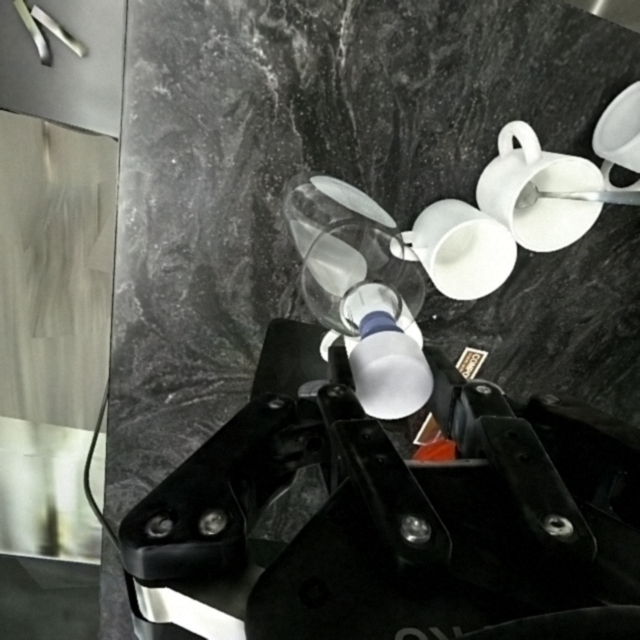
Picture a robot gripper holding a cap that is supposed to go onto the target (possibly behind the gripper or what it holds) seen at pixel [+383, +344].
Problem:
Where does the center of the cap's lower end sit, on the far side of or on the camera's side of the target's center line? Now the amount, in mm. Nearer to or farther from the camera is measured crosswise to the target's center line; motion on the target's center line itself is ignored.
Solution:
far side, 3 mm
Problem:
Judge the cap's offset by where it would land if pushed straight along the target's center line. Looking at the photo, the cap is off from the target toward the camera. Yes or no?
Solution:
No
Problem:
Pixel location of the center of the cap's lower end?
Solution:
[385, 363]
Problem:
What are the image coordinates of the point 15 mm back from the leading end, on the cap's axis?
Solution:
[392, 385]
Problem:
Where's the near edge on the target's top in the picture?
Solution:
[377, 325]
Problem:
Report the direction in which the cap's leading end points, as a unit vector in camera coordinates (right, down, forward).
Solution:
[-0.05, -0.49, 0.87]
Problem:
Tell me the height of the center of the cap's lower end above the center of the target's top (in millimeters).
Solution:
8 mm
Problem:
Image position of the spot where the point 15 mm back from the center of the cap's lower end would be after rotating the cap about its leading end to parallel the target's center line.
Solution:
[392, 386]
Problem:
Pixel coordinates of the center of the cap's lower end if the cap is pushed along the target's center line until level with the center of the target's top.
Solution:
[381, 351]
